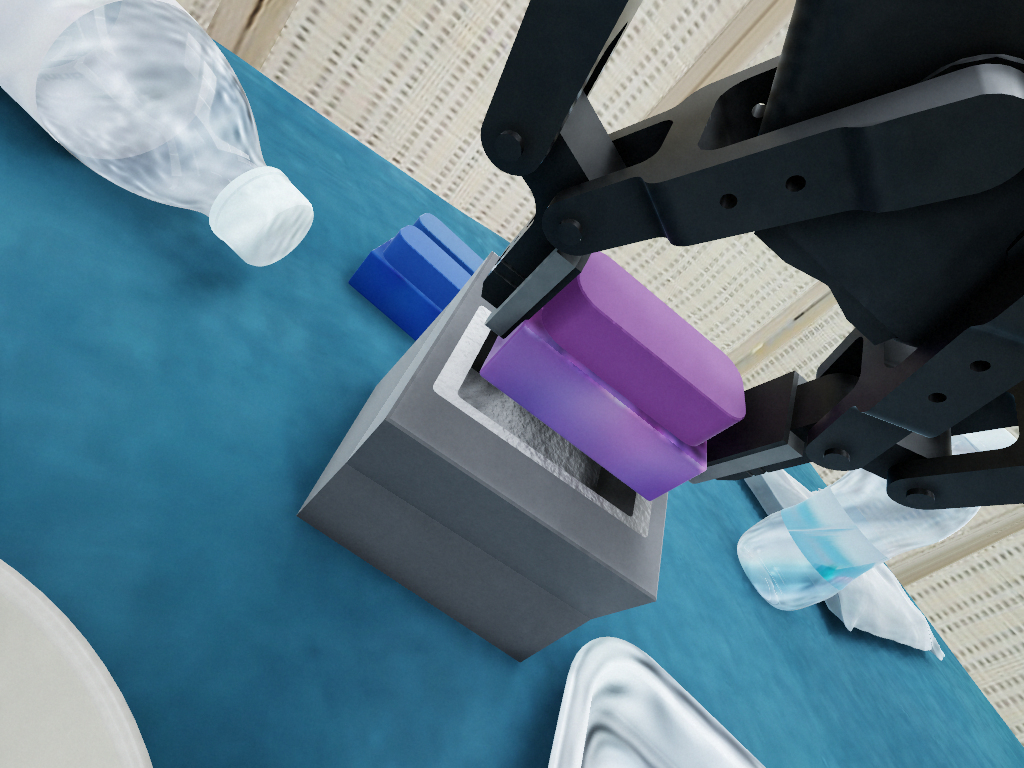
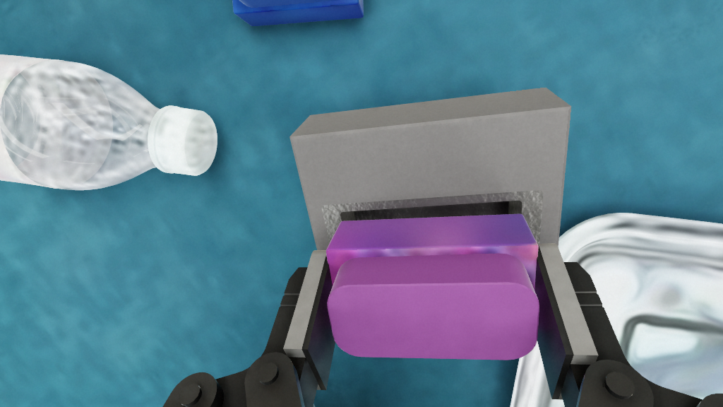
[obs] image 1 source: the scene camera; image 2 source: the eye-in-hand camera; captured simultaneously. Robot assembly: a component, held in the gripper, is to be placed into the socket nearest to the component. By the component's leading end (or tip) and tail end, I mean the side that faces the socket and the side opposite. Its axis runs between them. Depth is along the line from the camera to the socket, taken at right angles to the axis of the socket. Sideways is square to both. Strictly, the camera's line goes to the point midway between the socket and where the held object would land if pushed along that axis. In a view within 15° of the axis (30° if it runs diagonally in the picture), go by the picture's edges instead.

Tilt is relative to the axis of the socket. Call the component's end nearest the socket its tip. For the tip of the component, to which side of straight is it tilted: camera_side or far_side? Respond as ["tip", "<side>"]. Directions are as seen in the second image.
["tip", "far_side"]
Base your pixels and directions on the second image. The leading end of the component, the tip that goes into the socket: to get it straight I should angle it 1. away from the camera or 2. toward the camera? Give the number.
2
